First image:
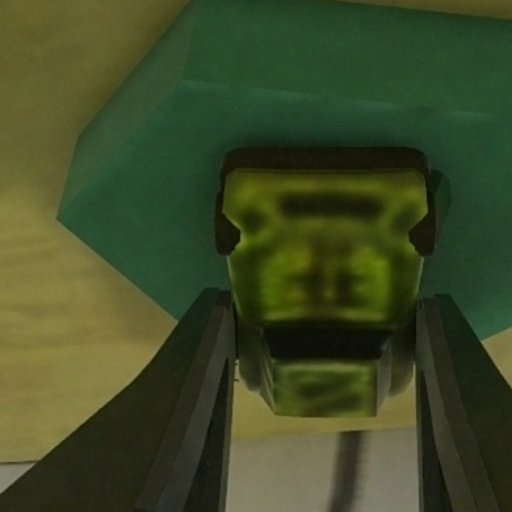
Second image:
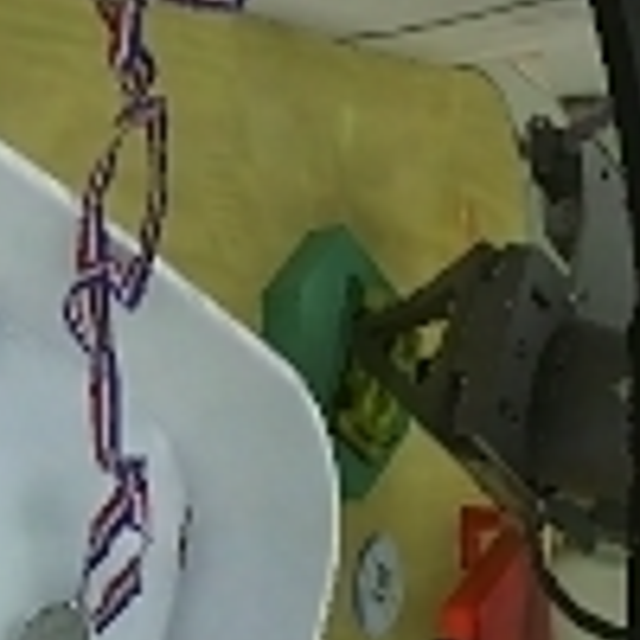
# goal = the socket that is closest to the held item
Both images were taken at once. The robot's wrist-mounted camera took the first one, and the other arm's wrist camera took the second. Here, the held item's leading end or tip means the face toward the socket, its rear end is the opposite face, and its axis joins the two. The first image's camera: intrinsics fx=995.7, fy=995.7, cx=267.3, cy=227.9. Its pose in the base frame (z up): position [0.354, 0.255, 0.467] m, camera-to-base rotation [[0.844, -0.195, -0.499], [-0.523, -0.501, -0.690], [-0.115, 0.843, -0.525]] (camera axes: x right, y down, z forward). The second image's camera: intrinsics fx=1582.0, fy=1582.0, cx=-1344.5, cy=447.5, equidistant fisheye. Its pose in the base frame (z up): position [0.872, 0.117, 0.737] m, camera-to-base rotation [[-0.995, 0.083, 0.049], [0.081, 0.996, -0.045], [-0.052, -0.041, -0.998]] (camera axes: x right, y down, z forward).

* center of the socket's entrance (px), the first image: (328, 254)
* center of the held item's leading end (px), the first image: (325, 257)
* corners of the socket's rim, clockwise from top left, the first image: (229, 145), (461, 172), (404, 336), (228, 315)
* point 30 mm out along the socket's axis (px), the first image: (313, 408)
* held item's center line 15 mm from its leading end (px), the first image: (324, 328)
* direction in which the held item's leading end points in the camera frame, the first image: [0.05, -0.77, 0.64]
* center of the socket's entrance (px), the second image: (358, 361)
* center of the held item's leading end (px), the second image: (364, 376)
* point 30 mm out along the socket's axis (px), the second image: (417, 355)
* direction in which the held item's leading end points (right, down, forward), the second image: [0.18, -0.05, 0.98]
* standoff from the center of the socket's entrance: 4.5 mm
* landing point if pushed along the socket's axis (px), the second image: (356, 377)
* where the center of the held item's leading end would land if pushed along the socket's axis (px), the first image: (327, 236)
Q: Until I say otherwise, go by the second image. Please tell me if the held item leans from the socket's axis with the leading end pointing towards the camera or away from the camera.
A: away
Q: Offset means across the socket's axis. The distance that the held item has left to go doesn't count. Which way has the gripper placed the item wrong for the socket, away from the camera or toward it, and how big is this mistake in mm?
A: Toward the camera, 2.8 mm.
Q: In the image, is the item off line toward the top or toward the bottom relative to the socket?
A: Toward the bottom
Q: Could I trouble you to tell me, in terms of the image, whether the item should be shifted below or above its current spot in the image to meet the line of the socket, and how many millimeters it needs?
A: Above, 5.6 mm
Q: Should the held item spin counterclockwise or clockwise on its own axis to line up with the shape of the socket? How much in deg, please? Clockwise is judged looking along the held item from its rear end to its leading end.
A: clockwise, 5.6 deg
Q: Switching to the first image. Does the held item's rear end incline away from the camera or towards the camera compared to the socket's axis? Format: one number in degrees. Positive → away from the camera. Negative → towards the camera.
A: -8.0
